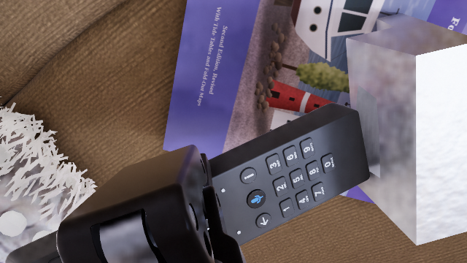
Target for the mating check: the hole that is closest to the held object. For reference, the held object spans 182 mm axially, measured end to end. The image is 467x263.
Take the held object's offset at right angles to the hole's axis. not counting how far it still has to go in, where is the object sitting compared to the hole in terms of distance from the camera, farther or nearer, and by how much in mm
farther, 11.6 mm
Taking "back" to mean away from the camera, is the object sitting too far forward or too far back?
too far back
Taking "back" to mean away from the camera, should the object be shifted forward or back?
forward
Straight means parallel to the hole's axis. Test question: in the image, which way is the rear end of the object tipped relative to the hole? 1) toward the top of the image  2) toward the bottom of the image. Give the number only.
2
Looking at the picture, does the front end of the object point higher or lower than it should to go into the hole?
higher
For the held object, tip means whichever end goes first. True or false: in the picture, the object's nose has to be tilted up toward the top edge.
False
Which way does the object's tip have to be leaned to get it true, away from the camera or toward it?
Toward
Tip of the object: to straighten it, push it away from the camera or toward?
Toward
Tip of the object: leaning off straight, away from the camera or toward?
Away
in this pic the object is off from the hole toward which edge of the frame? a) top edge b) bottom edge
b
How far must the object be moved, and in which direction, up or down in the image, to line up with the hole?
1.4 mm up
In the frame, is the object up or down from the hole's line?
It's down from the line in the frame.
